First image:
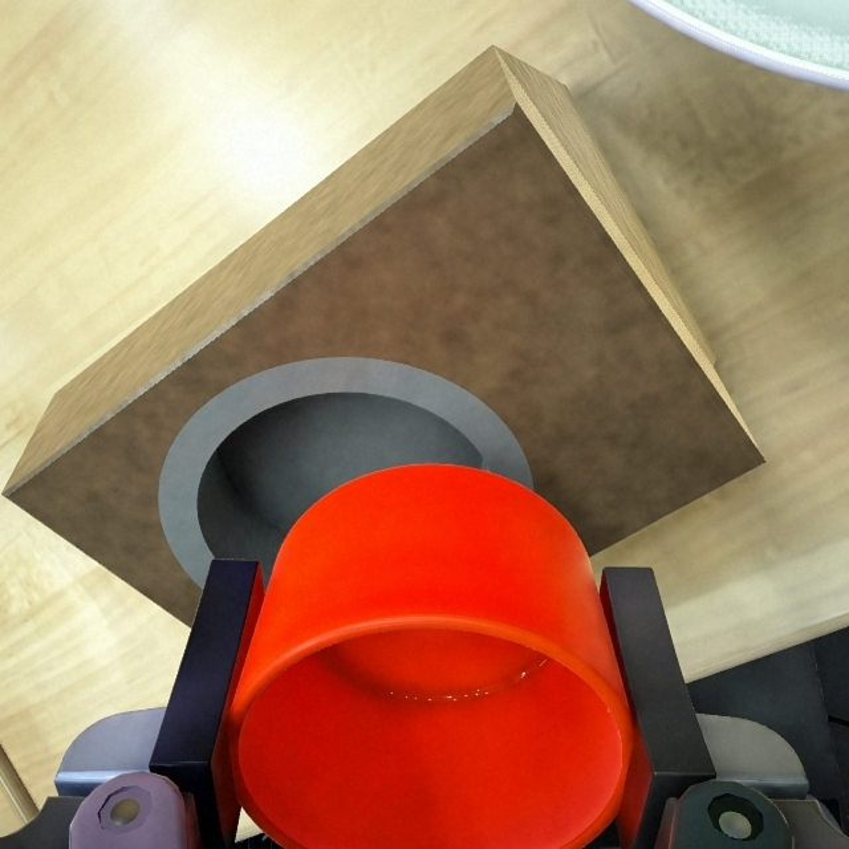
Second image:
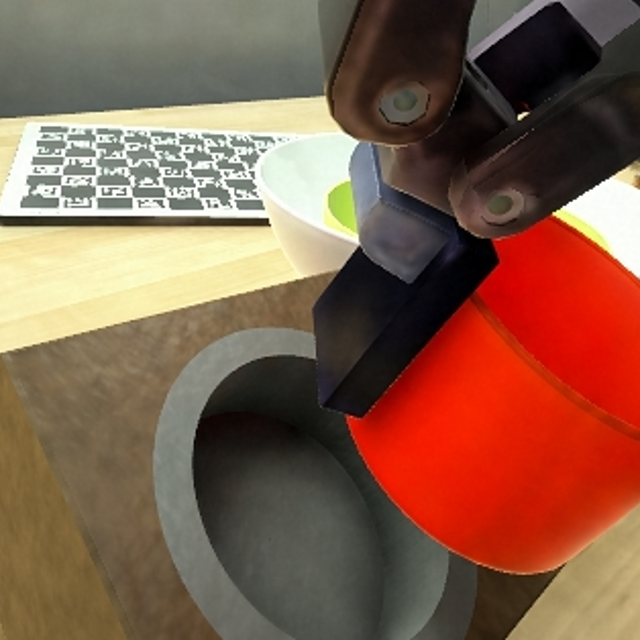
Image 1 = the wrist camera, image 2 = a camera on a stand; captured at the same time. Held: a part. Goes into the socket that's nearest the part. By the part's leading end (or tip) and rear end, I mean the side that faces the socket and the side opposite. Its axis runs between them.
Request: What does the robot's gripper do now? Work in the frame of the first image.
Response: Tilt the part's rear end 3° right and 4° farther from the camera, pivoting on its leading end. Move the part 14.2 mm left and 2.6 mm farther from the camera. Then push it straight in.
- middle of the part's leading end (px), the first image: (432, 585)
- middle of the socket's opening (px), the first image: (348, 516)
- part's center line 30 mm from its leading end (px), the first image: (429, 738)
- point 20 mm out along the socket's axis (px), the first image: (344, 598)
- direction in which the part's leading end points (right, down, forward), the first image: [0.02, -0.52, 0.85]
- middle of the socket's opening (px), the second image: (330, 484)
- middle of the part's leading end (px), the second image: (457, 435)
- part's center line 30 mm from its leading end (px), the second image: (561, 323)
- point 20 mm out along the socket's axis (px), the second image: (394, 425)
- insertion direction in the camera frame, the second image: [-0.56, 0.70, 0.45]
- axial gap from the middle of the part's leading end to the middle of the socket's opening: 20.0 mm
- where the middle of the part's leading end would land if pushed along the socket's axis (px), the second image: (392, 490)
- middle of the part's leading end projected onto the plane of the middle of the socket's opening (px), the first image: (427, 504)
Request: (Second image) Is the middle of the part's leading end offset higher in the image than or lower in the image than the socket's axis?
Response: lower
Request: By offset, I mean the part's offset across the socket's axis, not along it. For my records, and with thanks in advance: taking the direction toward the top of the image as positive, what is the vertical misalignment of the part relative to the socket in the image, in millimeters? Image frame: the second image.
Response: -8.0 mm
